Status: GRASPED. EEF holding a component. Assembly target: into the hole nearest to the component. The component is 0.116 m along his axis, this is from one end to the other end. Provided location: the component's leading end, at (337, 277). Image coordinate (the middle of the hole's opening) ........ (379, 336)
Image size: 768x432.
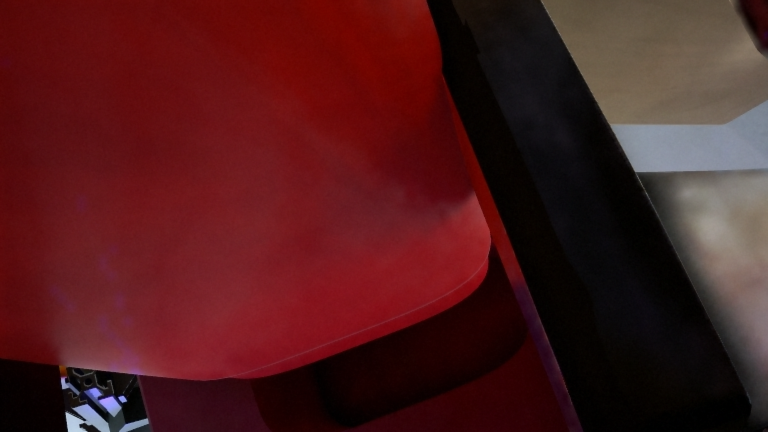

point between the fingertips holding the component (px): (175, 93)
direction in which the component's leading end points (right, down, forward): [0.16, 0.23, 0.96]
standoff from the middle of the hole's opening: 10.3 mm
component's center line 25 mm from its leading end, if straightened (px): (258, 250)
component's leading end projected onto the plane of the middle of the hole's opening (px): (361, 285)
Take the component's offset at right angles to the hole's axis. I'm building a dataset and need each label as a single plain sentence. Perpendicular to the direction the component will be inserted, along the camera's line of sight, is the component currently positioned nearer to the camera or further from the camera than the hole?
It is positioned further from the camera.
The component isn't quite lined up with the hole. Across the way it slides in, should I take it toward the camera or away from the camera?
toward
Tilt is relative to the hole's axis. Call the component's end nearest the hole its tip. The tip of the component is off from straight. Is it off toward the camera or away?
away
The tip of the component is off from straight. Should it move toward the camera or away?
toward
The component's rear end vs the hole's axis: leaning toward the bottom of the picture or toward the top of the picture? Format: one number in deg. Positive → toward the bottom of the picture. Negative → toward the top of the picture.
-4.2
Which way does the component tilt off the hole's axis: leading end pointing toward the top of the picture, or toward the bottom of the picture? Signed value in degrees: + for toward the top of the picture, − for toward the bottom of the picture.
-4.2
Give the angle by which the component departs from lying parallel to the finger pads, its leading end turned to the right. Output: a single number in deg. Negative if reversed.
-0.7
